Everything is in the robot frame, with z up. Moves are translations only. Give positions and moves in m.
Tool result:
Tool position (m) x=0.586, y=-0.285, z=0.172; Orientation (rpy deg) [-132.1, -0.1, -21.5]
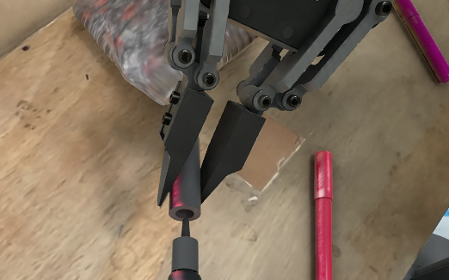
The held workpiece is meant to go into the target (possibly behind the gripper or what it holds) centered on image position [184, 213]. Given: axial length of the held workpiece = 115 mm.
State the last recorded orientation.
[-132.1, -0.1, -21.5]

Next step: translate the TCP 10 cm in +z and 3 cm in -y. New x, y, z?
x=0.586, y=-0.315, z=0.272
